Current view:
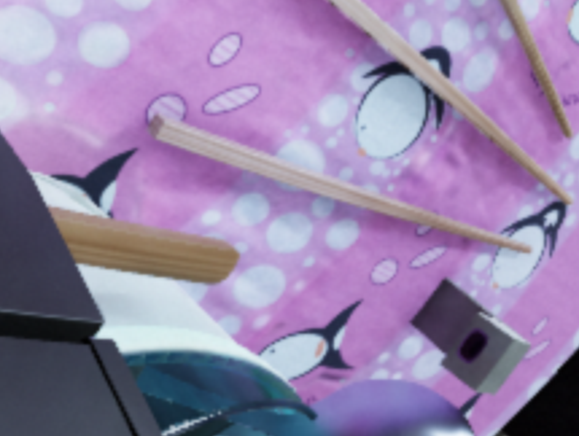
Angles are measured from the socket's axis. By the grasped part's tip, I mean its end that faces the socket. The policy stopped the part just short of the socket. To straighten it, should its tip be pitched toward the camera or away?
Its tip should be pitched away from the camera.

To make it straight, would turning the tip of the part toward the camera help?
No

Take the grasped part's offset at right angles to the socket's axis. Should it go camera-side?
No.

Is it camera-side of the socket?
Yes.

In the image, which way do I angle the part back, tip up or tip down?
Tip down

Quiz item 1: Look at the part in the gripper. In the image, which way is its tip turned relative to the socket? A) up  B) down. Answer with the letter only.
A
